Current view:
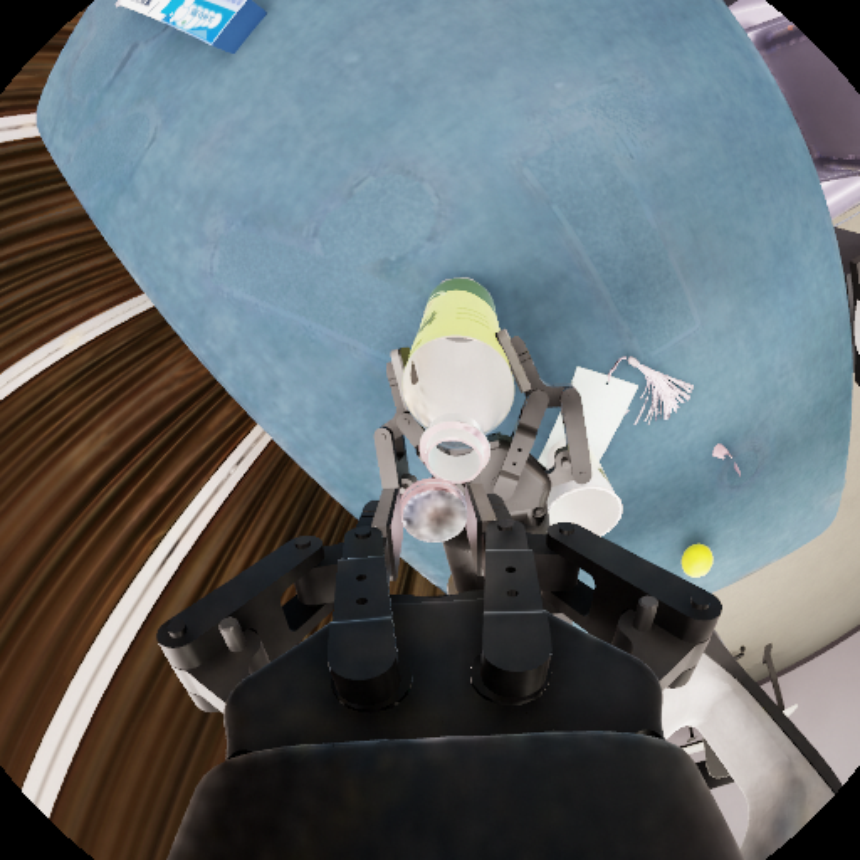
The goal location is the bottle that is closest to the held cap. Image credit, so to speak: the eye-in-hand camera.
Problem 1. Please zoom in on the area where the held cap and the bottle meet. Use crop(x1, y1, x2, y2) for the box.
crop(350, 380, 520, 550)
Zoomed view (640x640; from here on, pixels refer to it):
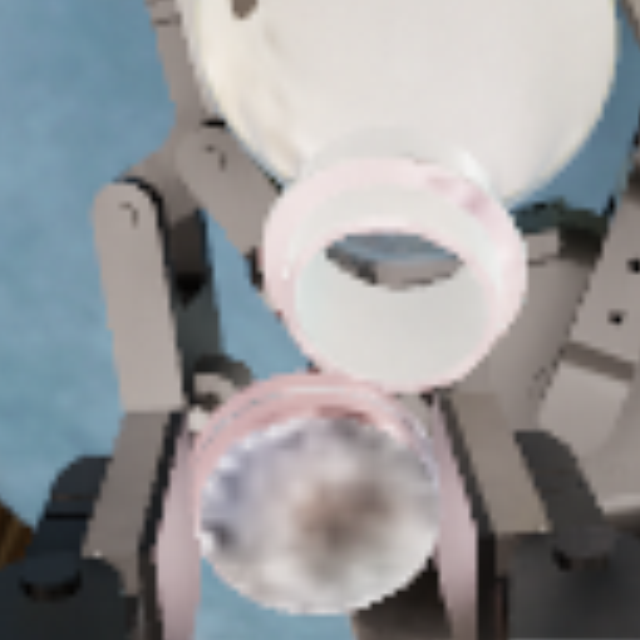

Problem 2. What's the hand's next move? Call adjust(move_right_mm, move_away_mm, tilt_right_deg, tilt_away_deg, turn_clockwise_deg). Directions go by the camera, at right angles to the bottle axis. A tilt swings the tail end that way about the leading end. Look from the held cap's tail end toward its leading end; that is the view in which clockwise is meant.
adjust(5.2, -17.7, -8, 13, 0)
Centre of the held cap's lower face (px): (312, 478)
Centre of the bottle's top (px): (390, 310)
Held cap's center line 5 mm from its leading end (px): (313, 503)
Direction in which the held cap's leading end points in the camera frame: [-0.01, -0.38, 0.93]
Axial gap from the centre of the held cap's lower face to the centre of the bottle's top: 10.7 mm
